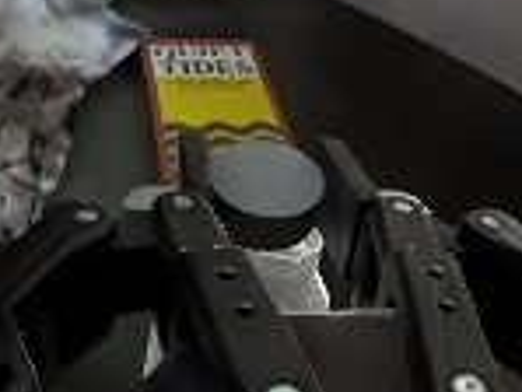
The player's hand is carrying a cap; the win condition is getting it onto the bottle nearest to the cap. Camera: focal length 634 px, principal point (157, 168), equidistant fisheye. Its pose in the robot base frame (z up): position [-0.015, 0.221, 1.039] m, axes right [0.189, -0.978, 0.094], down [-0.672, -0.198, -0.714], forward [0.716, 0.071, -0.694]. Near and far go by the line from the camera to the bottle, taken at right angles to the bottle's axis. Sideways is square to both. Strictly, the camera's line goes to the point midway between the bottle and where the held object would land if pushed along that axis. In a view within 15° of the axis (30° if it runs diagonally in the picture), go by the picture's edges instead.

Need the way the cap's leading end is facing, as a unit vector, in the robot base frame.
[-0.06, -0.07, -1.00]

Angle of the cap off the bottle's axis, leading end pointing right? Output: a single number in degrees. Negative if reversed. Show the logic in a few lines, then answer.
Leading end at (260, 210)
10 mm back along its center line: (265, 182)
If it were straight, that would be at (268, 184)
The difference has a component of 3.3 px left
At about 3.93 px/mm, that's 3.3 / 3.93 = 0.8 mm
Its top leans asin(0.8 / 10) = 5° that way, so its leading end points right
Answer: 5

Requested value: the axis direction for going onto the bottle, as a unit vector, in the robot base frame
[0.00, 0.00, -1.00]

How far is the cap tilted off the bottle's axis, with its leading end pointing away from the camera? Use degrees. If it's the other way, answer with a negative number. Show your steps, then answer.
Leading end at (260, 210)
10 mm back along its center line: (265, 182)
If it were straight, that would be at (268, 184)
The difference has a component of 1.3 px farther from the camera
At about 2.7 px/mm, that's 1.3 / 2.7 = 0.5 mm
Its top leans asin(0.5 / 10) = 3° that way, so its leading end points closer to the camera
Answer: -3

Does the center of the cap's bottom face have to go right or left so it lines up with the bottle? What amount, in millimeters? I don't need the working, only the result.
right, 6.9 mm
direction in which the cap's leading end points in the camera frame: [-0.03, 0.77, 0.64]
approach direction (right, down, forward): [-0.09, 0.71, 0.69]
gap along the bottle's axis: 4.2 mm
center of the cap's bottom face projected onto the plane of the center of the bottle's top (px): (257, 220)
